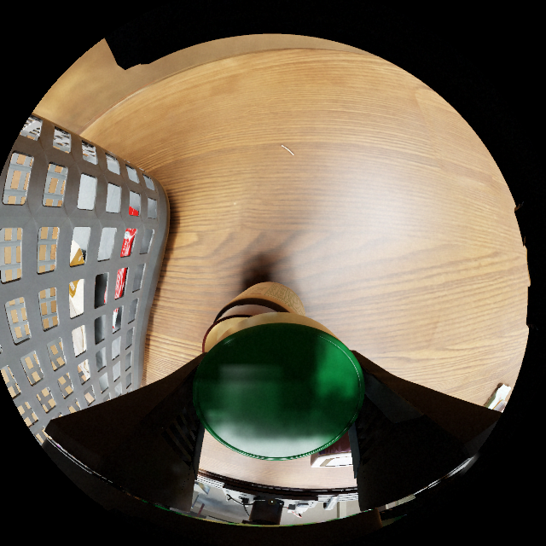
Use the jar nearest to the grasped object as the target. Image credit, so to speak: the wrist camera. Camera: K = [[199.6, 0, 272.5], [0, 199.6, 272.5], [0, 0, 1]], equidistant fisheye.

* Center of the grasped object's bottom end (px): (278, 382)
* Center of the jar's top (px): (247, 361)
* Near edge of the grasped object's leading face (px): (302, 315)
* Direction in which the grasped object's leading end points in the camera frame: [-0.01, 0.04, 1.00]
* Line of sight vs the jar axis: 37 degrees
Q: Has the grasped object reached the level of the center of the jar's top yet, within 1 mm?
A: No
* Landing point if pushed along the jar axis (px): (283, 357)
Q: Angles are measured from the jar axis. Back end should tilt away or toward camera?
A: away
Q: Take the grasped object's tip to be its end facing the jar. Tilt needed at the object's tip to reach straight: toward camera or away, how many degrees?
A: Toward, 13°
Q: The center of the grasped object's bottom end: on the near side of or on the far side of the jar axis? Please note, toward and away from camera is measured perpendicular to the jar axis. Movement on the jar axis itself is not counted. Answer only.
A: Near side
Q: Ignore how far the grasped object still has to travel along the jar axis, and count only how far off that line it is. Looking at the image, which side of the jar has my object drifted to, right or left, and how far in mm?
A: Right, 18 mm
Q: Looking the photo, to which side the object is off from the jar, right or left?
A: Right
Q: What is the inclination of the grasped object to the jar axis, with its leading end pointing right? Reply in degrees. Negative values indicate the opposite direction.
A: -6
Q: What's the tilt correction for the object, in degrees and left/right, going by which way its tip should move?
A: 6° right
